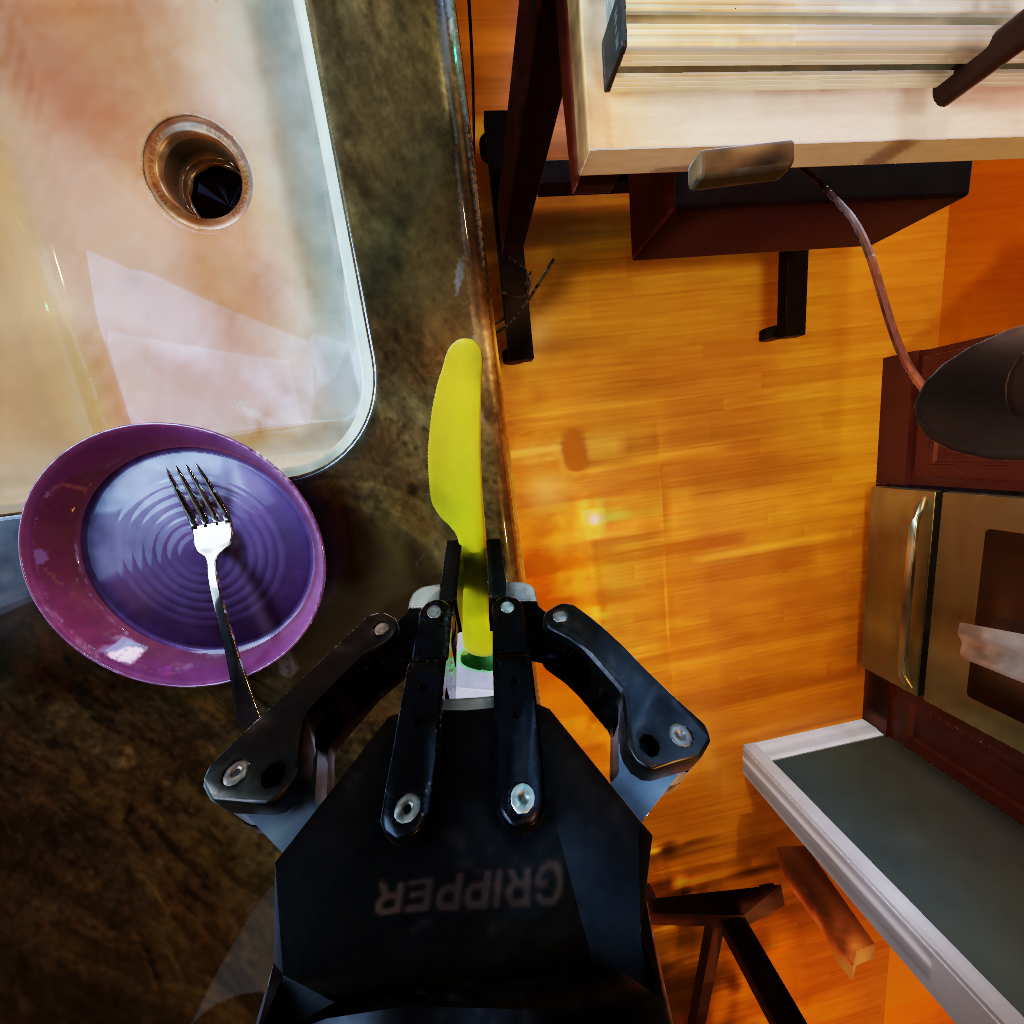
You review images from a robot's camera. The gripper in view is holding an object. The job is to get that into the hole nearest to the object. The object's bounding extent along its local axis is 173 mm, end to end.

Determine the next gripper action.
Swing the object's rear end 8° to the right, pivoting on its leading end. Shift the object 3.4 mm further from the camera. Then push it straight in.
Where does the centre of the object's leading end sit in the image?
(483, 654)
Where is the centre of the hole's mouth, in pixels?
(483, 659)
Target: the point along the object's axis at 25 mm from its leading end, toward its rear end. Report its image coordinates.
(480, 627)
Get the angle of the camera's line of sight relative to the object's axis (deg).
34
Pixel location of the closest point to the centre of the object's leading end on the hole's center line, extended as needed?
(484, 649)
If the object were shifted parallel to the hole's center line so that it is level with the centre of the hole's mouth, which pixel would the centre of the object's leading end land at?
(481, 664)
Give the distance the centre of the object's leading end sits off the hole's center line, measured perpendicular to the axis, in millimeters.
3.4
